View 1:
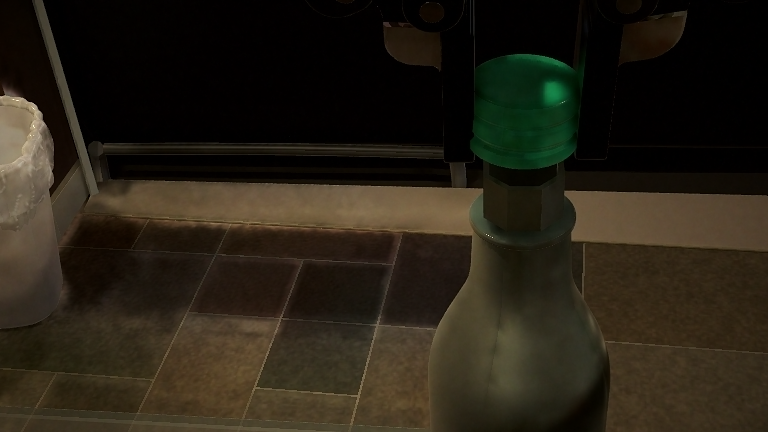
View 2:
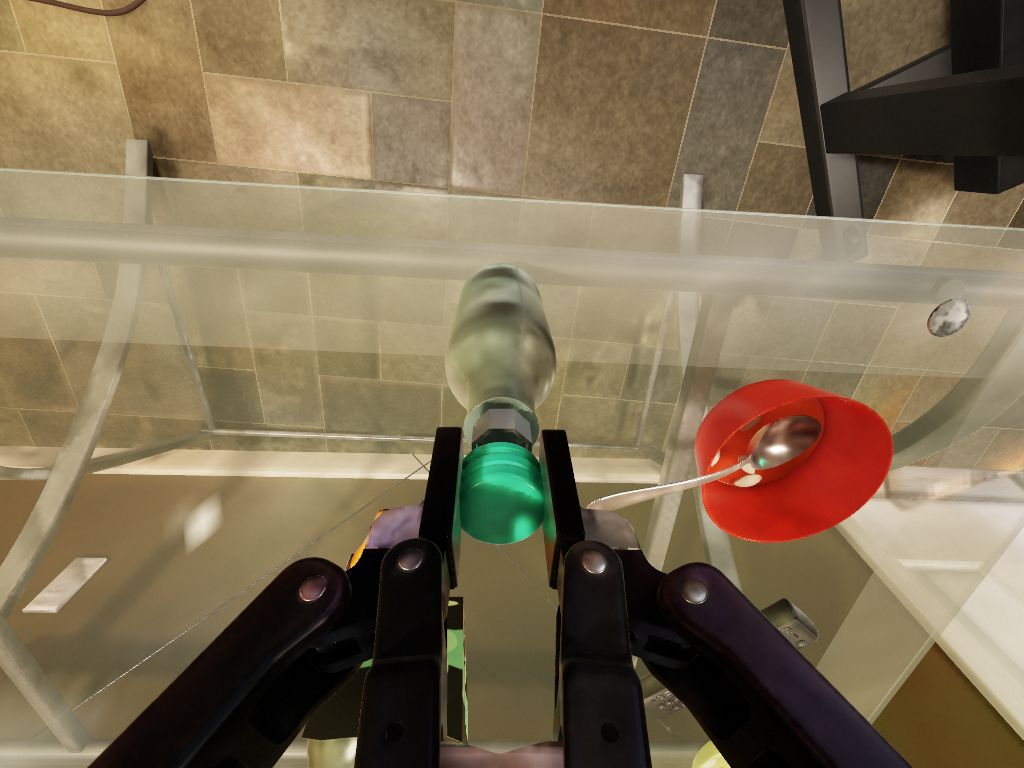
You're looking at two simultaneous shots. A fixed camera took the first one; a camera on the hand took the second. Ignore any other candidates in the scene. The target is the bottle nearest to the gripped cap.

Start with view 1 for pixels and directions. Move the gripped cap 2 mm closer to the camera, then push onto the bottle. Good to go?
No. That move goes the wrong way. Move the gripped cap 2 mm farther from the camera. Then push it straight on.
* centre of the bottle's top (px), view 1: (523, 166)
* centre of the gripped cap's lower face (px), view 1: (521, 138)
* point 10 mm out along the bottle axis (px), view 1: (524, 130)
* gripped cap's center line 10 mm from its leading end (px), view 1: (523, 100)
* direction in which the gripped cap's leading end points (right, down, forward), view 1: [0.04, 0.80, 0.60]
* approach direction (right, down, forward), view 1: [0.06, 0.80, 0.59]
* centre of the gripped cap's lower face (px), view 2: (499, 476)
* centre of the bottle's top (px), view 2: (501, 454)
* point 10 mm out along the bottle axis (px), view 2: (501, 474)
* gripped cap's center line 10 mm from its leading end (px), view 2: (500, 499)
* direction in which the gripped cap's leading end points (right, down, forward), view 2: [-0.05, -0.47, 0.88]
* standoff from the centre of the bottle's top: 9 mm
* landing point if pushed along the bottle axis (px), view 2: (499, 458)
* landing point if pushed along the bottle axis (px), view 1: (520, 170)

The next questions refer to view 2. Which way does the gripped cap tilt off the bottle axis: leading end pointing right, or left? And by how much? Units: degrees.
1° left
